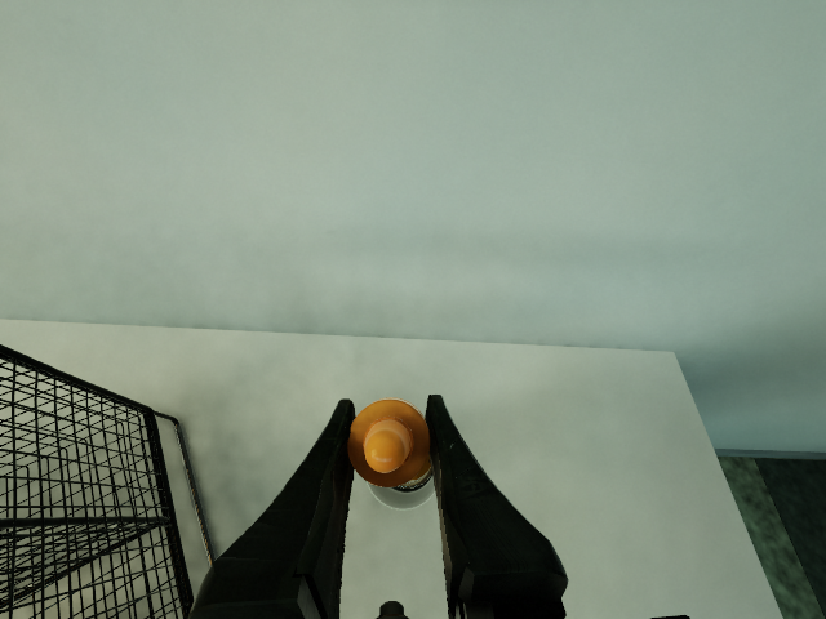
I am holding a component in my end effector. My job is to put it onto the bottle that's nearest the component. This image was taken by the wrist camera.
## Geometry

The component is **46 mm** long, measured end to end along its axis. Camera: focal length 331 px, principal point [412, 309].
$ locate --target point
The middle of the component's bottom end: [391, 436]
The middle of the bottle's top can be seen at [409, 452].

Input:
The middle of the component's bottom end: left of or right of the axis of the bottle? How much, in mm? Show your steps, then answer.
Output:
Leading end at [391, 436], bottle at [409, 452]
Gap along the axis ≈ 40.8 mm
Pushed straight on, it lands at [390, 449]
Its miss has a component of 19.2 px left
Scale that way ≈ 1.92 px/mm
Offset = 19.2 / 1.92 = 10.0 mm
Answer: Left, 10.0 mm
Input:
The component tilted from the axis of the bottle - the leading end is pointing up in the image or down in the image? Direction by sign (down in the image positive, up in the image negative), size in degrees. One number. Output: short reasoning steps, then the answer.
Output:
Leading end at [391, 436]
30 mm back along its center line: [387, 446]
If it were straight, that would be at [391, 423]
The difference has a component of 23.3 px down in the image
At about 3.19 px/mm, that's 23.3 / 3.19 = 7.3 mm
Its top leans asin(7.3 / 30) = 14° that way, so its leading end points up in the image
Answer: -14
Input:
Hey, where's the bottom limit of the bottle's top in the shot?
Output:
[409, 480]
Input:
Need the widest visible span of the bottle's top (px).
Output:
53 px
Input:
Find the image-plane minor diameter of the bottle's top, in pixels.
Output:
48 px
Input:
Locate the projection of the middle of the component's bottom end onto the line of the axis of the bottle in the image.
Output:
[415, 441]
